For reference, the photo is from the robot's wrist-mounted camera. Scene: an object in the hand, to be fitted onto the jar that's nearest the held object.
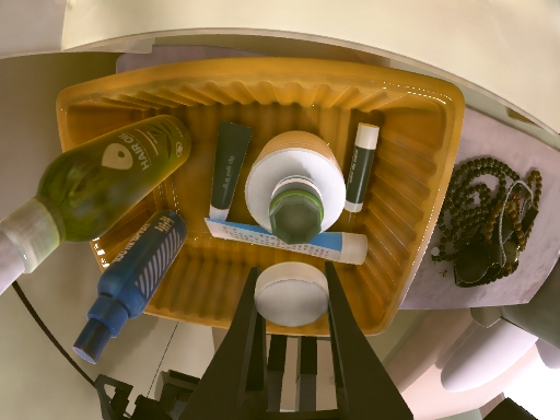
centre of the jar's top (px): (295, 224)
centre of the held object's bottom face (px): (292, 289)
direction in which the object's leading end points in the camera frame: [0.04, -0.43, 0.90]
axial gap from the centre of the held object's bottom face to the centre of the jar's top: 28 mm
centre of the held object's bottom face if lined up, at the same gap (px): (293, 260)
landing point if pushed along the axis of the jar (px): (294, 250)
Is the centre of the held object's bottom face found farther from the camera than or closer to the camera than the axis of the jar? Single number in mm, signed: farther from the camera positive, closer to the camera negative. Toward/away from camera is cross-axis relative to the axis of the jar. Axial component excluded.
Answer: 17
